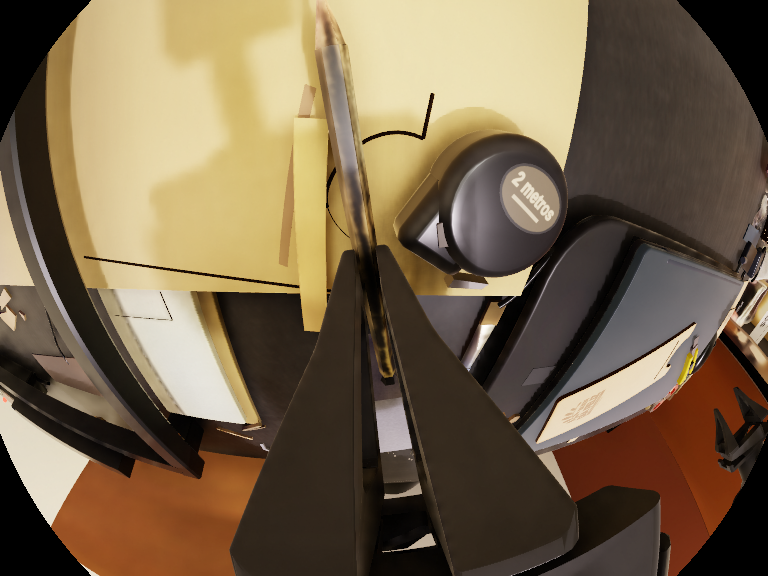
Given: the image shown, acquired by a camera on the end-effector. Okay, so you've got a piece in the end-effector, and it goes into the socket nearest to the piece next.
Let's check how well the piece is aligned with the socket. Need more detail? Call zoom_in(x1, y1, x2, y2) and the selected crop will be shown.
zoom_in(340, 300, 440, 400)
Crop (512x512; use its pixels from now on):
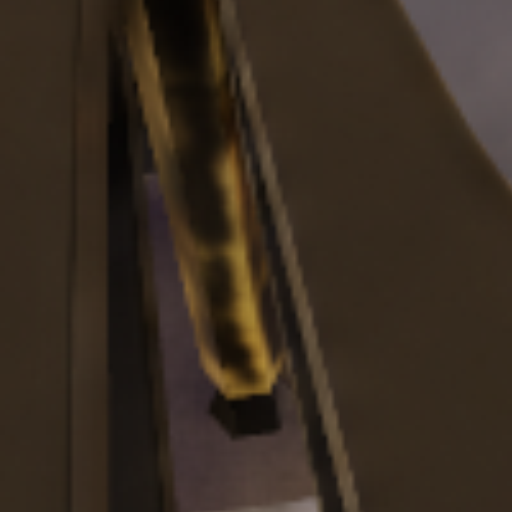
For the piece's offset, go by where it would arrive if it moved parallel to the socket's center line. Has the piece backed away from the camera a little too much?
Yes
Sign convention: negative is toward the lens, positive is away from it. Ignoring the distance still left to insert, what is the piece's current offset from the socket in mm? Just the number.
1.6
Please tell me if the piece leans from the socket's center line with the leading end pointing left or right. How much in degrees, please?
0.0°
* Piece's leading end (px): (244, 365)
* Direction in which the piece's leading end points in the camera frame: [0.11, 0.74, 0.67]
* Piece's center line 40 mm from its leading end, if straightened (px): (178, 15)
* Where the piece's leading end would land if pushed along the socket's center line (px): (249, 389)
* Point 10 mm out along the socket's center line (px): (238, 334)
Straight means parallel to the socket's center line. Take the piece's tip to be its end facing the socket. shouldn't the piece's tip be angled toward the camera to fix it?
yes
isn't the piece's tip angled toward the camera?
no
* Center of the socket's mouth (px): (251, 403)
